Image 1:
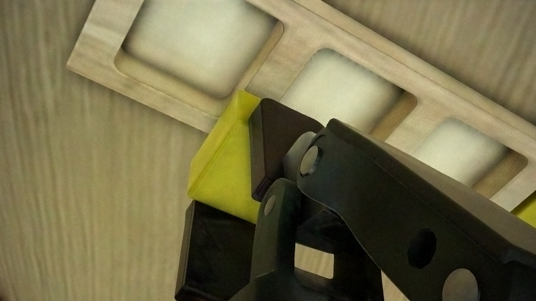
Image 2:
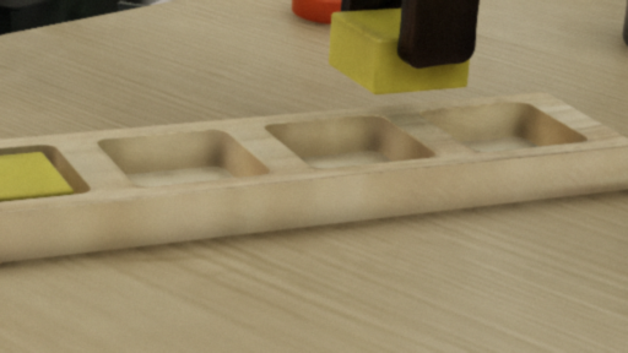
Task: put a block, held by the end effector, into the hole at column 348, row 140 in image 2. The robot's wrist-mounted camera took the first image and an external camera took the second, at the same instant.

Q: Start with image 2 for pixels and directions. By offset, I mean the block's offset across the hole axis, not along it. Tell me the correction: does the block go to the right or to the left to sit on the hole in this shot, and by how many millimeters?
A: To the left, 12.7 millimeters
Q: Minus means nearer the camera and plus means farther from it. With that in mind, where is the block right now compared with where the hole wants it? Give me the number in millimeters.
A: +22.6 mm
